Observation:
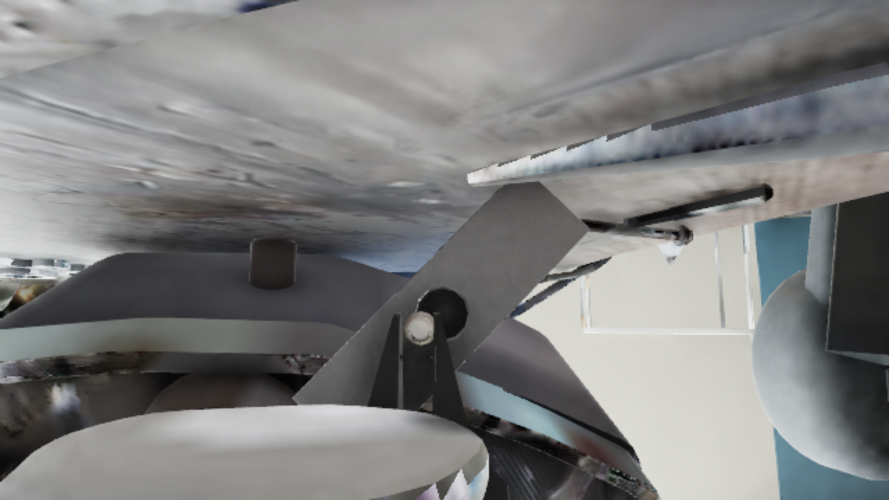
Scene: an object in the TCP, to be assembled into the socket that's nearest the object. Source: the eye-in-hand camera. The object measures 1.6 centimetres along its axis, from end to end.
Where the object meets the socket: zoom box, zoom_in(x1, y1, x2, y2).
zoom_in(340, 230, 500, 390)
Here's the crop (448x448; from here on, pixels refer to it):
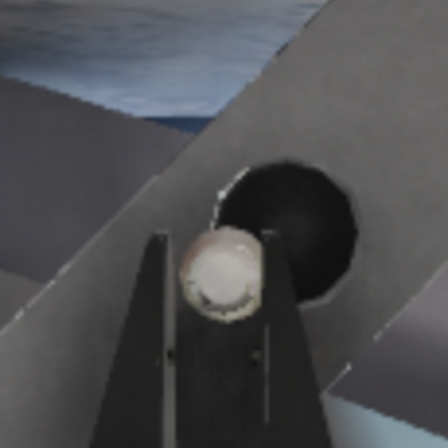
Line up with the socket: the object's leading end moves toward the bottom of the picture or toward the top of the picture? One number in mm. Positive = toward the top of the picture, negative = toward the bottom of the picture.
3
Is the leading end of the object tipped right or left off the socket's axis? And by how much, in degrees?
0 degrees
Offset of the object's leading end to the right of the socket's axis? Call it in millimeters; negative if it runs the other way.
-5
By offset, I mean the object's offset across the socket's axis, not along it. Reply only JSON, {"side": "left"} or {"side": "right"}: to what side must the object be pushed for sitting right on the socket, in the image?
{"side": "right"}
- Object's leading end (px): (227, 272)
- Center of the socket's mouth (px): (288, 234)
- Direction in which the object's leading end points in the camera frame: [-0.03, 0.13, 0.99]
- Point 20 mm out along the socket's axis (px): (295, 236)
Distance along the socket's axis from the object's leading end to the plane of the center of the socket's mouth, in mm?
Unclear when looking along the axis: about 0 to 5 mm. A side view would settle it.
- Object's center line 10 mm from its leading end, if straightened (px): (225, 277)
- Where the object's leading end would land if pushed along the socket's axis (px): (227, 271)
